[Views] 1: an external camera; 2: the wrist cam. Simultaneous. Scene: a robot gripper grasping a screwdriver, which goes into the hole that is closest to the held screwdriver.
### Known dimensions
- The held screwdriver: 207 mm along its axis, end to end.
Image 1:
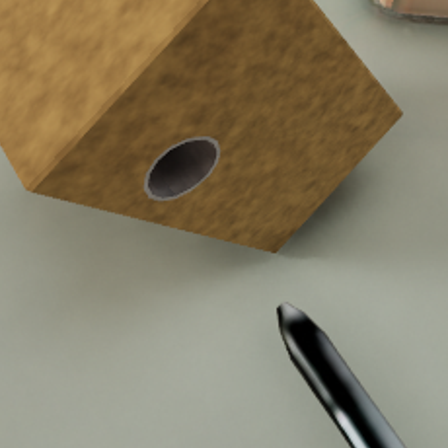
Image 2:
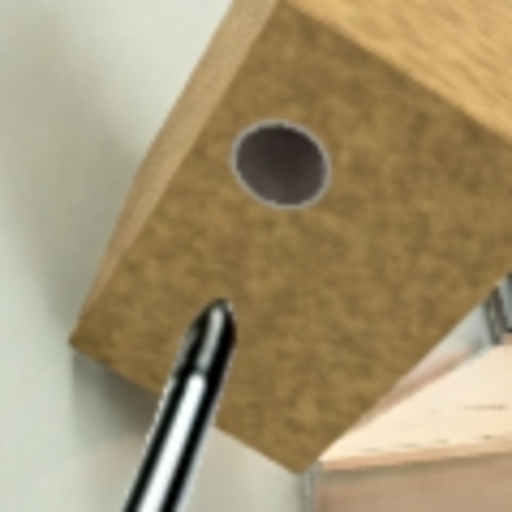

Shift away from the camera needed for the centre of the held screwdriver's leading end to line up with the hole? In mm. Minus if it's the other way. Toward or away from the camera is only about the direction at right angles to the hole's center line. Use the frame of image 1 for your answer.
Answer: -3.1

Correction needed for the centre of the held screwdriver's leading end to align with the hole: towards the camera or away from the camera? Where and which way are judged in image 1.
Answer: towards

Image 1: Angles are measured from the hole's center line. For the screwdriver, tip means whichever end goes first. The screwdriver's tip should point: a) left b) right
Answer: a

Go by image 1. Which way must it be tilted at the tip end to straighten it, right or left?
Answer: left
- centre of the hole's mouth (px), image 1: [183, 168]
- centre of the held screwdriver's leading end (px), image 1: [281, 305]
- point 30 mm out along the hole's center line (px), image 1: [316, 335]
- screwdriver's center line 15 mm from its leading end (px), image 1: [351, 414]
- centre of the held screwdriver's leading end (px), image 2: [222, 304]
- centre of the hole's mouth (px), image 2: [281, 165]
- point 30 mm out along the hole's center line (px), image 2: [240, 343]
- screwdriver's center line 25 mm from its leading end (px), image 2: [161, 473]
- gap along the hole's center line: 23.4 mm
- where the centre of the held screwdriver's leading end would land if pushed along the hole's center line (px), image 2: [256, 172]
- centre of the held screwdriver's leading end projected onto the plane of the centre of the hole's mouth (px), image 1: [185, 182]

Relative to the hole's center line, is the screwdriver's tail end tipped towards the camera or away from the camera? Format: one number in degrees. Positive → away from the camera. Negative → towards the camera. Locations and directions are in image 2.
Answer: -5.9

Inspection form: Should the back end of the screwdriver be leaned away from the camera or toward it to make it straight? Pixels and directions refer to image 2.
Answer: The back end should be leaned 5.9° away from the camera.
